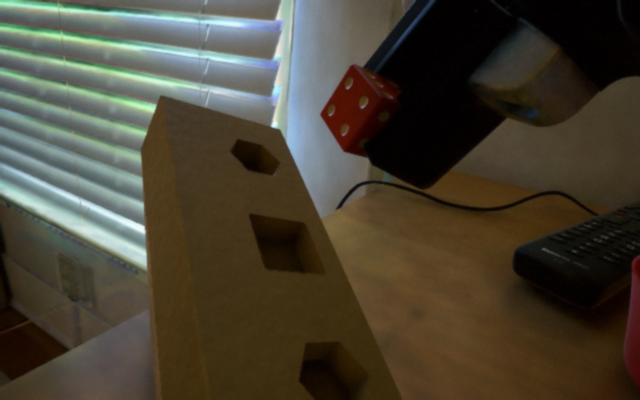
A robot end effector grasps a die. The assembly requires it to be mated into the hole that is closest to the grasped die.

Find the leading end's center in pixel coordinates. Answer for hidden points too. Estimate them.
[353, 139]
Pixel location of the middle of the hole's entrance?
[287, 243]
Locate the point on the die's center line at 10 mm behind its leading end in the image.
[377, 104]
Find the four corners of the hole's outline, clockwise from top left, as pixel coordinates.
[248, 213], [305, 221], [327, 274], [265, 270]
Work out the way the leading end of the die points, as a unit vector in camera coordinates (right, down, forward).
[-0.48, 0.71, 0.51]
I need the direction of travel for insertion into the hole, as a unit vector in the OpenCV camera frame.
[-0.49, 0.71, 0.51]
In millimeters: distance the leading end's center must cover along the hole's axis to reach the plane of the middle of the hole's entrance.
39 mm
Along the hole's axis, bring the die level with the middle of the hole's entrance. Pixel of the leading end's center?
[280, 246]
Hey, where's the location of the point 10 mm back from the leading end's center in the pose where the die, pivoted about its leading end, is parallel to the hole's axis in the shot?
[377, 104]
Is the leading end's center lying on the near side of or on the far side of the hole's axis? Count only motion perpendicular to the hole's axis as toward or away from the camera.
near side
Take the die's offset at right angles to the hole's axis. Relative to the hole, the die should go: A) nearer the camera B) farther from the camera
B
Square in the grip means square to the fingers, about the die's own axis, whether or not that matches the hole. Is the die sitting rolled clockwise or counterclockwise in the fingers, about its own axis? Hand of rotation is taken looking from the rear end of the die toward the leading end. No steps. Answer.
counterclockwise
